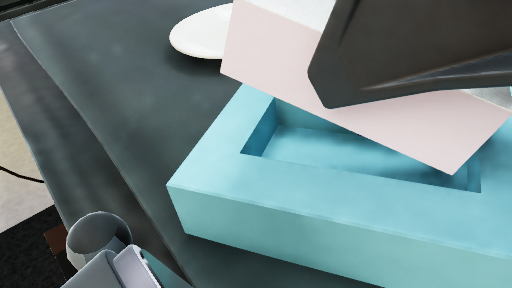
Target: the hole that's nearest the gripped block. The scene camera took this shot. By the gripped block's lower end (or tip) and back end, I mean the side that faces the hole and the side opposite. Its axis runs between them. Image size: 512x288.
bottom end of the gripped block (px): [344, 90]
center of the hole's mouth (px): [357, 134]
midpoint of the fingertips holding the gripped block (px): [331, 57]
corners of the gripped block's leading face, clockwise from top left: [262, 24], [452, 105], [452, 176], [219, 72]
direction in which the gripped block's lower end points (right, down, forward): [-0.22, 0.66, 0.72]
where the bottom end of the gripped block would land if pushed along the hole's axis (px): [343, 132]
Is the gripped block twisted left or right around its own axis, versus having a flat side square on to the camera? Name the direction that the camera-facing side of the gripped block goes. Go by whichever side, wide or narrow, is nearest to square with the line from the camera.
right
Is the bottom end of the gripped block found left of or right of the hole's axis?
left
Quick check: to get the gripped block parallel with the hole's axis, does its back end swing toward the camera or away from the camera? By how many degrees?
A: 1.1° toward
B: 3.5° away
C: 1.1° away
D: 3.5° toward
B
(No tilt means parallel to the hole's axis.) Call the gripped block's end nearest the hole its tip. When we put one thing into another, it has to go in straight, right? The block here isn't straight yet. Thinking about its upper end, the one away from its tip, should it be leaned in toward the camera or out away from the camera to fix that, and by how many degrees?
Out away from the camera, 3.5 degrees.
